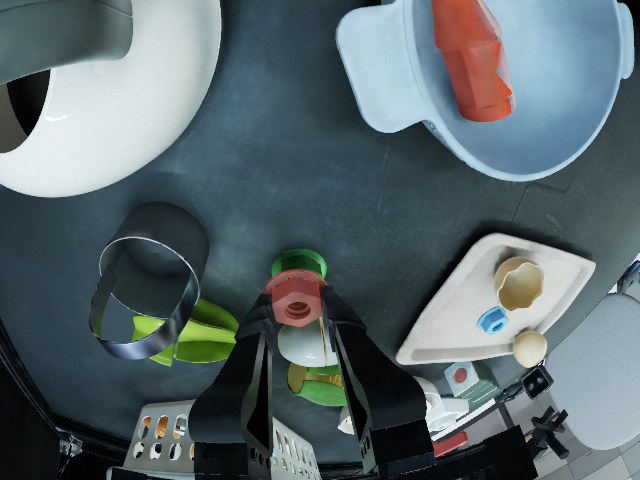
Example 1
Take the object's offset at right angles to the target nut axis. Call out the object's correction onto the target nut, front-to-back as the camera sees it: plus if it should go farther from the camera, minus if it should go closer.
+7.4 mm

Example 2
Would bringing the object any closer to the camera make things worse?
Yes

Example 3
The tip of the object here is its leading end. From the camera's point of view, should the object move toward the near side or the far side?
Toward the far side.

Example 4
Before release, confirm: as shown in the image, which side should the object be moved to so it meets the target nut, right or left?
Right

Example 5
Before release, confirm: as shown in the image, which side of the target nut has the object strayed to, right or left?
Left
